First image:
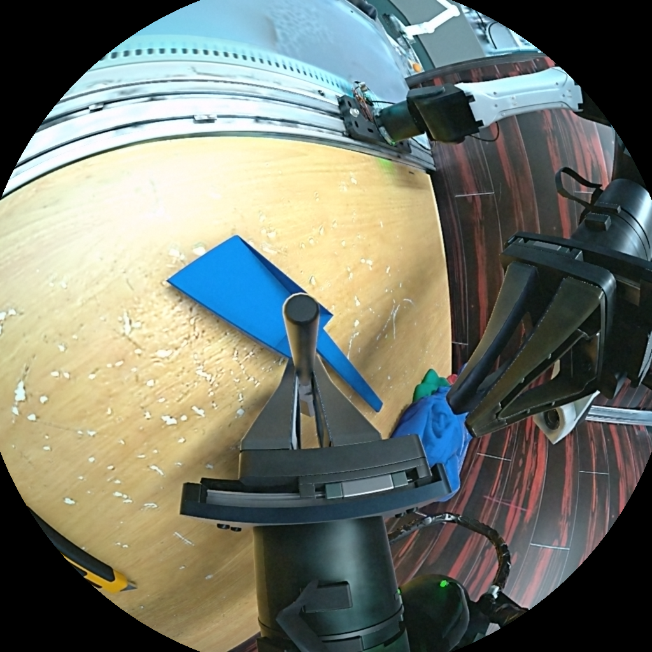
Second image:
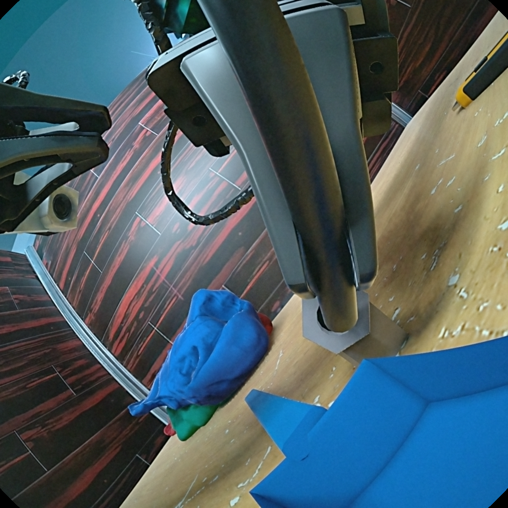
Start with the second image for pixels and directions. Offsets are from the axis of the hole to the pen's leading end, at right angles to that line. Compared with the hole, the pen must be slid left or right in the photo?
Left

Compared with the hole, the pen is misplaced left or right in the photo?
Right

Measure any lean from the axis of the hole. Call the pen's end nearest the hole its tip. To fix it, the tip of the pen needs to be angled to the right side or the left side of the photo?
It needs to be angled to the left side.

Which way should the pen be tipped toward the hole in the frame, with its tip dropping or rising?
rising

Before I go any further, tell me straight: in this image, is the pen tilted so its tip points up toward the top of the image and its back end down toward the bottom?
No

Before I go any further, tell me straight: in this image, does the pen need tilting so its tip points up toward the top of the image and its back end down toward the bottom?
Yes

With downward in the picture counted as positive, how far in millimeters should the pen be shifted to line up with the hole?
-0.7 mm

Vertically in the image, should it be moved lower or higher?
Higher
